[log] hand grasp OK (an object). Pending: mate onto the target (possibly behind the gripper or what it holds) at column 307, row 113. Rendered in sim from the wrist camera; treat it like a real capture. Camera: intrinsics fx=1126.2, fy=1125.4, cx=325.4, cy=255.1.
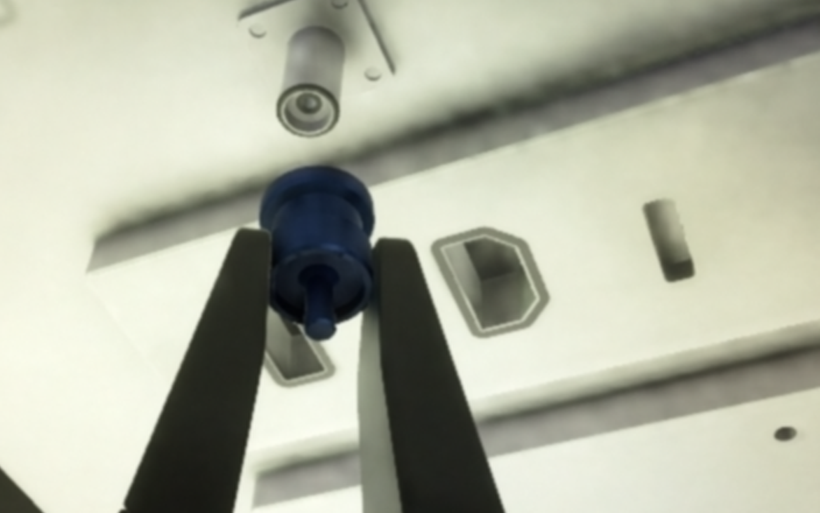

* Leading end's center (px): (316, 208)
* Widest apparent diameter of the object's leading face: 114 px
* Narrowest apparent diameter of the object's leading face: 88 px
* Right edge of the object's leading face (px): (373, 212)
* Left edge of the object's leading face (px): (259, 204)
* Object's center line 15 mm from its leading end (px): (319, 290)
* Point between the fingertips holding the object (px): (309, 244)
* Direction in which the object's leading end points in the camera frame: [-0.02, -0.66, 0.75]
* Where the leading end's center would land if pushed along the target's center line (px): (323, 149)
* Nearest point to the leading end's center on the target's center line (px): (299, 171)
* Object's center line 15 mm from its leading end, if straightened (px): (307, 289)
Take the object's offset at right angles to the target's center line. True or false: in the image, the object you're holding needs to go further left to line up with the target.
True
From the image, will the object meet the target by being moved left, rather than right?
Yes
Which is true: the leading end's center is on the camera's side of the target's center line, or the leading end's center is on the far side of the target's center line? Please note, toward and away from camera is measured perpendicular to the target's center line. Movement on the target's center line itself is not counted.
Far side
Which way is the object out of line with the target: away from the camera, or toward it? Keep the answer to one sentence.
It is out of line away from the camera.
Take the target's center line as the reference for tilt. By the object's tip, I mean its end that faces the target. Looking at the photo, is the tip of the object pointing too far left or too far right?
It's pointing too far left.
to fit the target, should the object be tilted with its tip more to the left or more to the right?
right
